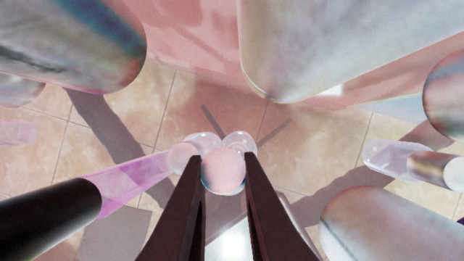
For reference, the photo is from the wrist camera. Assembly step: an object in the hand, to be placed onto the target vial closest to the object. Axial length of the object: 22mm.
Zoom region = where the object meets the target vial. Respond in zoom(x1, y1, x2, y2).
zoom(180, 120, 280, 220)
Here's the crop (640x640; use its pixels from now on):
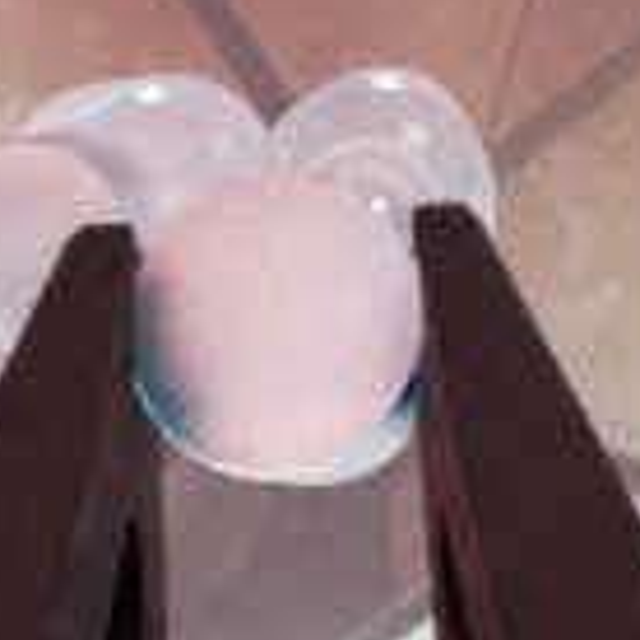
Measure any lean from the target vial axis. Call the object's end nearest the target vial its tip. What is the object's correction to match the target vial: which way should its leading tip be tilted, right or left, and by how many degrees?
Left, 2 degrees
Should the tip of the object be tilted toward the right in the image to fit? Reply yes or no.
no
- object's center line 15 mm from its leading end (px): (288,332)
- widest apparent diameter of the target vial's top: 152 px
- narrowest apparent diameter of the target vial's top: 147 px
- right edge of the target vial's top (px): (440,231)
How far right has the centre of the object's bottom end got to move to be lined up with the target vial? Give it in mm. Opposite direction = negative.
2.8
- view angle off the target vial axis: 9°
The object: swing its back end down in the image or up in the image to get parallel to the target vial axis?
down
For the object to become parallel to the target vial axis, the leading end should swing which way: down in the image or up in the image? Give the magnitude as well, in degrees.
20° up
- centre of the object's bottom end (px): (315,359)
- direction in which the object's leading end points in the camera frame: [0.09, 0.31, 0.95]
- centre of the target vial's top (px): (364,231)
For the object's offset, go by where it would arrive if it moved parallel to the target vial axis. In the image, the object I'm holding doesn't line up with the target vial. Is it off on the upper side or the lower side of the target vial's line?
lower
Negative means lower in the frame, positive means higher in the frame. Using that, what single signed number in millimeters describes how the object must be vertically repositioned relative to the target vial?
+6.4 mm
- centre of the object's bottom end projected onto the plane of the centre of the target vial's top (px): (331,308)
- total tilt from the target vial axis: 20°
